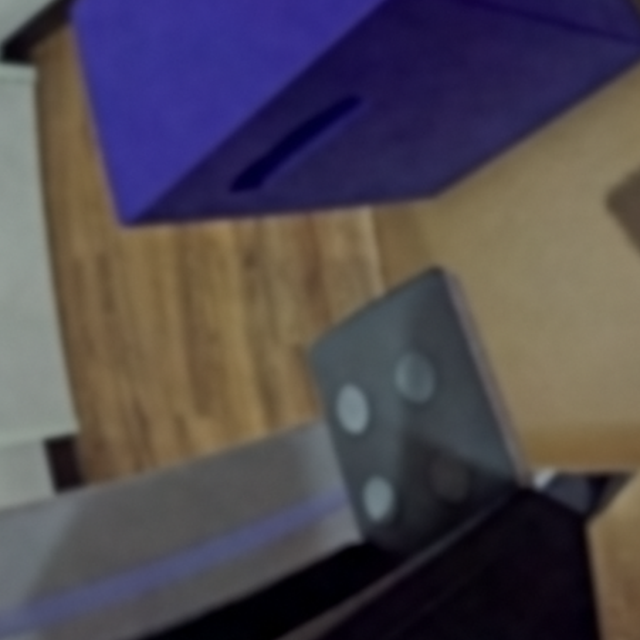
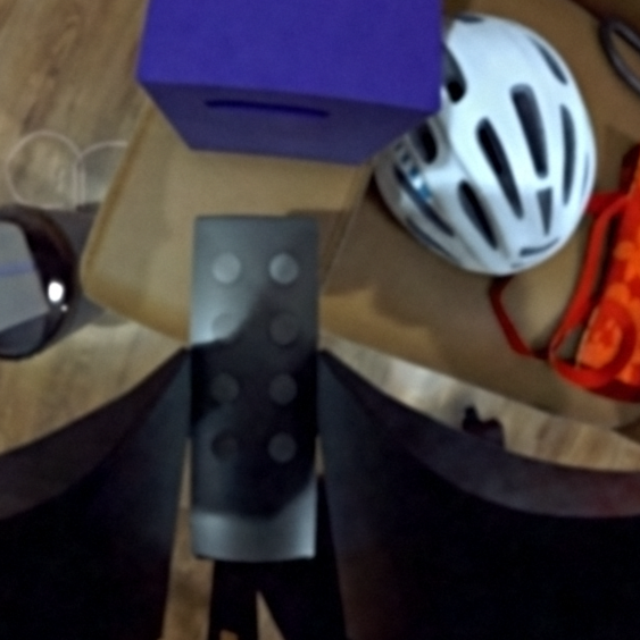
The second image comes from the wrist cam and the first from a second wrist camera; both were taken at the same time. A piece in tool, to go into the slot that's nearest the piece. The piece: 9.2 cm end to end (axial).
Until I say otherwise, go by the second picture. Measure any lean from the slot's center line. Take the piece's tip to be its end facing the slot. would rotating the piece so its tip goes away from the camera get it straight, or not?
no

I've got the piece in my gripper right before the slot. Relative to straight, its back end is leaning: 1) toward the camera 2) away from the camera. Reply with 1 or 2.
1

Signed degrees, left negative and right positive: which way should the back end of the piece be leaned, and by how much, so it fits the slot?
-4°

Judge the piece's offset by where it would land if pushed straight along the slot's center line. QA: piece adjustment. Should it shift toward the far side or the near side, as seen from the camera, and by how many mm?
Near side, 4.2 mm

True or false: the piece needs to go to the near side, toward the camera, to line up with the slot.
True
